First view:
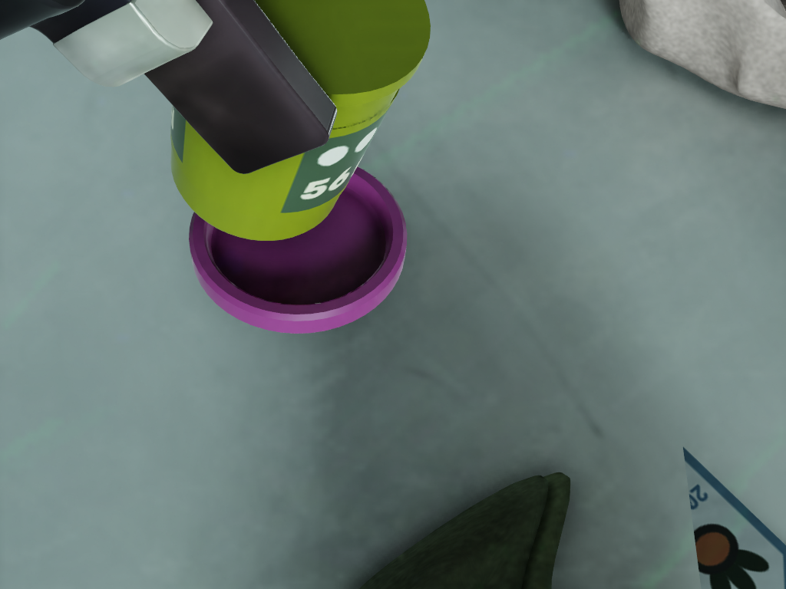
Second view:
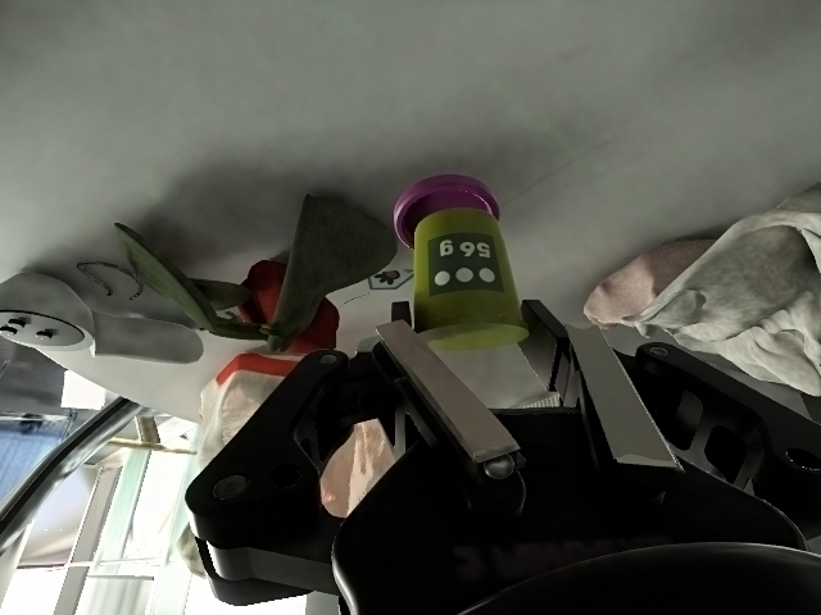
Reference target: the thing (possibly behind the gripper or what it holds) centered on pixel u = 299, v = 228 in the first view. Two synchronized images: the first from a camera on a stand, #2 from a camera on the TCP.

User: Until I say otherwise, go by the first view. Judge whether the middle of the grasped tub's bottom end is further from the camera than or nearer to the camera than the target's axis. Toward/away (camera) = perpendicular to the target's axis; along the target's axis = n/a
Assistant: further
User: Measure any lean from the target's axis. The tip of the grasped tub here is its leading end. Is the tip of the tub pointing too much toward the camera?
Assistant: No
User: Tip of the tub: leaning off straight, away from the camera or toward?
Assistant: Away
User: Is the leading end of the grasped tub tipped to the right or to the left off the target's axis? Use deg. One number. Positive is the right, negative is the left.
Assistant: -13
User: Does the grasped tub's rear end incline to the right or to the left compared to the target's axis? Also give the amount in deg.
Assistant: 13 degrees right
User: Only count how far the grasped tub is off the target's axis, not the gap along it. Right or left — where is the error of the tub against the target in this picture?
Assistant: Left
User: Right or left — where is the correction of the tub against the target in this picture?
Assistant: Right
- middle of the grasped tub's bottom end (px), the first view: (256,174)
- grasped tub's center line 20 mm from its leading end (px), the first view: (272,113)
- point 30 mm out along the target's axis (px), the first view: (297,134)
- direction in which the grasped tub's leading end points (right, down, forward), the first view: [-0.30, 0.51, 0.81]
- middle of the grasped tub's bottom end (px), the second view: (456,229)
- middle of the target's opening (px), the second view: (446,224)
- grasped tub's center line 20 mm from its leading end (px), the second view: (459,271)
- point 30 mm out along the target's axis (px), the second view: (452,275)
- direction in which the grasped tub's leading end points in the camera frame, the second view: [-0.03, -0.95, 0.31]
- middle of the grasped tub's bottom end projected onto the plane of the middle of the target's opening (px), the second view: (454,208)
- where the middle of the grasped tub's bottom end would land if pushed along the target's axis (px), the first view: (258,210)
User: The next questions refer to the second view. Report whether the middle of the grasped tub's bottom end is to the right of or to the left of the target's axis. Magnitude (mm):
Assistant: 4 mm right
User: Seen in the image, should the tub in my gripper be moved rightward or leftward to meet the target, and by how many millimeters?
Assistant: Leftward, 4 mm
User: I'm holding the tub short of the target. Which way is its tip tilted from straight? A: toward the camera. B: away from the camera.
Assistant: A
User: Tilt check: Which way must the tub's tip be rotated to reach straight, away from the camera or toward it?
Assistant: The tip must be rotated 13° away from the camera.
